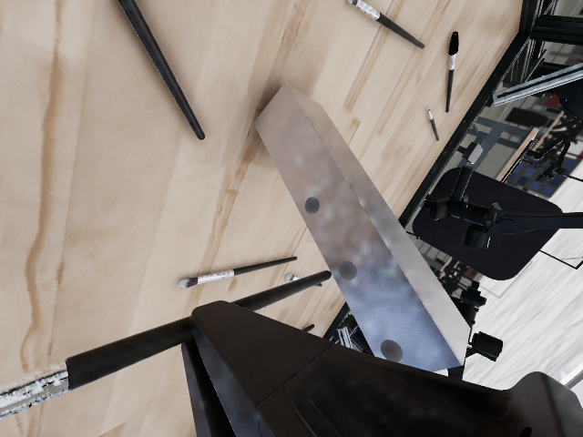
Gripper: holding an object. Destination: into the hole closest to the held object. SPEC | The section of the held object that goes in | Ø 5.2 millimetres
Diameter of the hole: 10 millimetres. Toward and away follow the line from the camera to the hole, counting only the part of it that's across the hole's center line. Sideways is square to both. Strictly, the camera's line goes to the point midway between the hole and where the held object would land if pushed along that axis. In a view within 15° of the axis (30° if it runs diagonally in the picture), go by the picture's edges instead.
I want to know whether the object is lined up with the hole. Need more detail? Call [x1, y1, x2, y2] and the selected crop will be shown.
[290, 220, 390, 320]
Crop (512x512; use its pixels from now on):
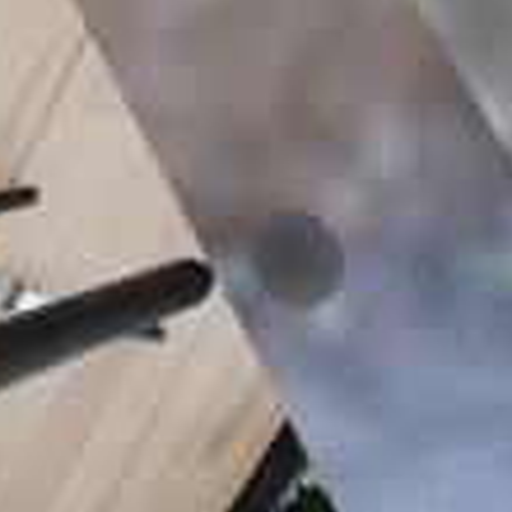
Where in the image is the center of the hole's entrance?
[296, 259]
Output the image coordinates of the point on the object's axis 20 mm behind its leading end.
[91, 319]
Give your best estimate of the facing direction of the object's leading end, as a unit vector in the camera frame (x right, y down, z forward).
[0.62, -0.02, 0.78]
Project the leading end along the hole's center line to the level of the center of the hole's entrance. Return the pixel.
[216, 271]
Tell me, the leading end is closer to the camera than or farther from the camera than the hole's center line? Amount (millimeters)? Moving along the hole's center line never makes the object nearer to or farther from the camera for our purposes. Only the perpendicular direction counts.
9.3 mm farther
